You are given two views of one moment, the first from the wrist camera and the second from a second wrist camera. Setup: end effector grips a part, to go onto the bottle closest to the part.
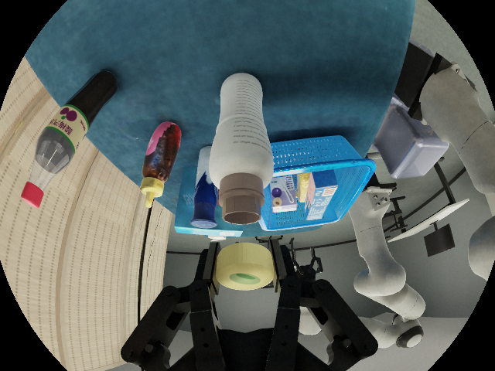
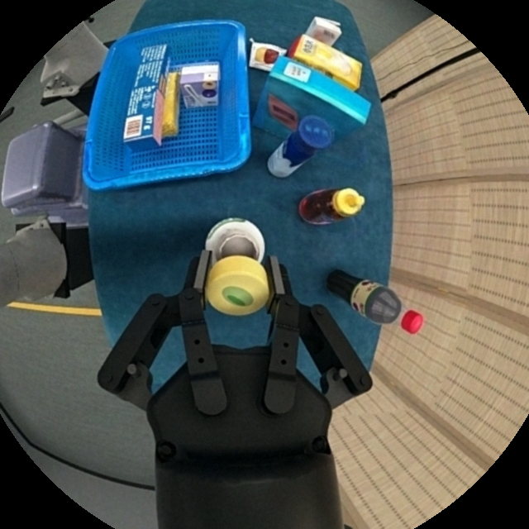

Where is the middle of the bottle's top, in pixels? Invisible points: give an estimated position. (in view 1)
(241, 218)

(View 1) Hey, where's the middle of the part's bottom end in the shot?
(244, 258)

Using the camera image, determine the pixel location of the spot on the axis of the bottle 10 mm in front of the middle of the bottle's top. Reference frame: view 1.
(242, 229)

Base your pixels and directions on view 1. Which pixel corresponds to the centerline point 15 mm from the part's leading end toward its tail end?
(245, 275)

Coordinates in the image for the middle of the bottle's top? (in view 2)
(238, 254)

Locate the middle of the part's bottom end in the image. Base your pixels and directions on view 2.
(237, 278)

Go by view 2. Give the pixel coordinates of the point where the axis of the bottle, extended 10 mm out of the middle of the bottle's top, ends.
(239, 256)

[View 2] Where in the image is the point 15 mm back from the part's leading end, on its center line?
(237, 293)

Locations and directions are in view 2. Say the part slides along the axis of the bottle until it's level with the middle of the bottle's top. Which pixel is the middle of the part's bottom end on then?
(234, 267)

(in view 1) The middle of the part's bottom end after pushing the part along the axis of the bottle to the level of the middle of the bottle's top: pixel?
(243, 213)

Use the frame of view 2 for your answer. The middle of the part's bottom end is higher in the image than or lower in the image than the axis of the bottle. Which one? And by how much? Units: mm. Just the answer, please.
lower, 11.4 mm

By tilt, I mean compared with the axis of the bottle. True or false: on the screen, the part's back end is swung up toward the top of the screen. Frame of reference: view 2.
False

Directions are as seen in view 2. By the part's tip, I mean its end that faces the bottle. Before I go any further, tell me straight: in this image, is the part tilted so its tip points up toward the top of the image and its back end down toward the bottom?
Yes

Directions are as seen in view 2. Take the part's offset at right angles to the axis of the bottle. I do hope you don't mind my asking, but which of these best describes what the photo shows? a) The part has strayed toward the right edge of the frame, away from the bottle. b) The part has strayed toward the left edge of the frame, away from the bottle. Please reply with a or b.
b

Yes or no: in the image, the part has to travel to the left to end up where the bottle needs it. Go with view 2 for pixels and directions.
No

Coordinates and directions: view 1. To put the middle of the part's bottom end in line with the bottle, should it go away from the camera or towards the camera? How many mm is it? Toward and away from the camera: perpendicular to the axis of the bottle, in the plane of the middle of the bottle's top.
away, 11.8 mm
